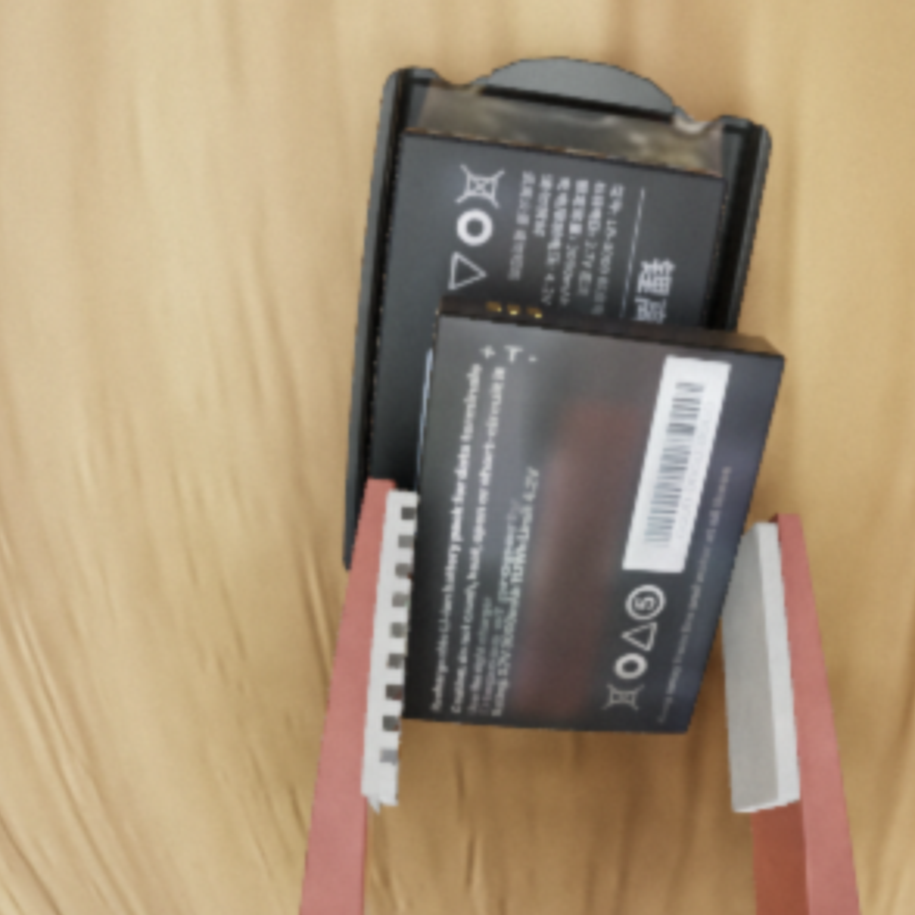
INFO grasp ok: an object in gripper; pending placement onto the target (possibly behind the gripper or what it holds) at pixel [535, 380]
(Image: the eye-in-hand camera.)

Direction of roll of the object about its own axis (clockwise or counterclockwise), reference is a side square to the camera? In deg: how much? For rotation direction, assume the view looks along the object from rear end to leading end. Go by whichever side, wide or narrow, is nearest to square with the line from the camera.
Clockwise, 19.3°
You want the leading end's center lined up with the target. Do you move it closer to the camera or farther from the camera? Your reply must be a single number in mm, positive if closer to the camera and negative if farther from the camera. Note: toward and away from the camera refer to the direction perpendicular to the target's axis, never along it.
23.3
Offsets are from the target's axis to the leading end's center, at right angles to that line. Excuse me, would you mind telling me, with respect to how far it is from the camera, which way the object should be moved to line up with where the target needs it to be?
Nearer the camera
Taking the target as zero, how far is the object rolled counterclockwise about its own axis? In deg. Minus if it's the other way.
-0.8
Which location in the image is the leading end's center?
[571, 525]
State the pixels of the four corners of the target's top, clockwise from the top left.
[398, 128], [734, 176], [653, 584], [361, 561]
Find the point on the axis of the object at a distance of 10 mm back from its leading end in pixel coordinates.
[578, 557]
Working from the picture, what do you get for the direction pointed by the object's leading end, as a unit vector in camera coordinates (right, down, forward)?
[-0.16, -0.26, 0.95]
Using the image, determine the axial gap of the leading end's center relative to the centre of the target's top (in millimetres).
4.4 mm
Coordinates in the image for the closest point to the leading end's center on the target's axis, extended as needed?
[538, 390]
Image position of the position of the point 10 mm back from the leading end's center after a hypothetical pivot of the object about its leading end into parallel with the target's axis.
[578, 557]
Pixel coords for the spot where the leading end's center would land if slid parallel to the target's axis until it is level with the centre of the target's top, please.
[568, 511]
